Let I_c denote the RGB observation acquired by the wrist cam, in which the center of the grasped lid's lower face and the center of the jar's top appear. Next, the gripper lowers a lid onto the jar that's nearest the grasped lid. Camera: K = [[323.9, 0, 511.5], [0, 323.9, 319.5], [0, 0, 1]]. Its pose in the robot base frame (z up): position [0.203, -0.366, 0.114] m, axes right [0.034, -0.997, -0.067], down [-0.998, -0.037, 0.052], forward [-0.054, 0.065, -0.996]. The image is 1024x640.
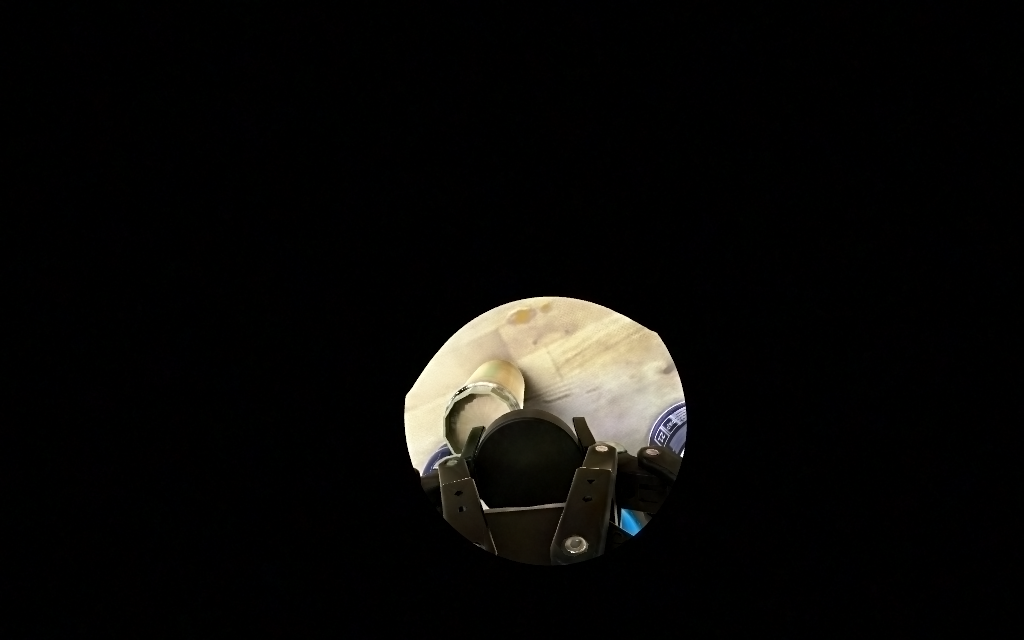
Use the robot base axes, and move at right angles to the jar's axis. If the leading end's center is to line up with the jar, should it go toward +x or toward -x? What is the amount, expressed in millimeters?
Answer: +x, 3 mm

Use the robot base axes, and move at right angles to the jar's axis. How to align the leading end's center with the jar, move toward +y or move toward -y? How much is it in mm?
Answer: +y, 28 mm

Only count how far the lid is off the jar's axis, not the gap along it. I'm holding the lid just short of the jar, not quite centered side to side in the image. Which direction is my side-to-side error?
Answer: Rightward.

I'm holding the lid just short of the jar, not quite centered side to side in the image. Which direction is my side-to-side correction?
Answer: Leftward.

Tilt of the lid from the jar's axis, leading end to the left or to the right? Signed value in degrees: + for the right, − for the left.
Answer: 0

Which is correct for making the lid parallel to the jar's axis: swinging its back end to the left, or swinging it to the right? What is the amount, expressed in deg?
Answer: 0°

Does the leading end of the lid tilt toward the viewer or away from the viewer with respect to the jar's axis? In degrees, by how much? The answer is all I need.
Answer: 0°

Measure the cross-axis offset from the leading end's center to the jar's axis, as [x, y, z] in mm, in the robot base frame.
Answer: [2.8, 28.5, 0.0]

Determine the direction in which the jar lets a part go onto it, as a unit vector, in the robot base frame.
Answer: [0.00, 0.00, -1.00]

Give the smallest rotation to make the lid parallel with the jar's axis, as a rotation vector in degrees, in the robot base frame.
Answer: [0, 0, 0]
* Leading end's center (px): (529, 458)
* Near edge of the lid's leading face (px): (540, 409)
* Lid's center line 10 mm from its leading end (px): (528, 469)
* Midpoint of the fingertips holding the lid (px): (529, 437)
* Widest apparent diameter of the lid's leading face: 105 px
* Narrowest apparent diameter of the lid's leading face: 100 px
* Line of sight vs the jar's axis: 23°
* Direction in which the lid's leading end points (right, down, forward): [0.07, -0.06, 1.00]
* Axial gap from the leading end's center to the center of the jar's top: 27 mm
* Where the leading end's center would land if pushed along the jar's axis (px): (529, 436)
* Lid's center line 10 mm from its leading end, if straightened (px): (528, 469)
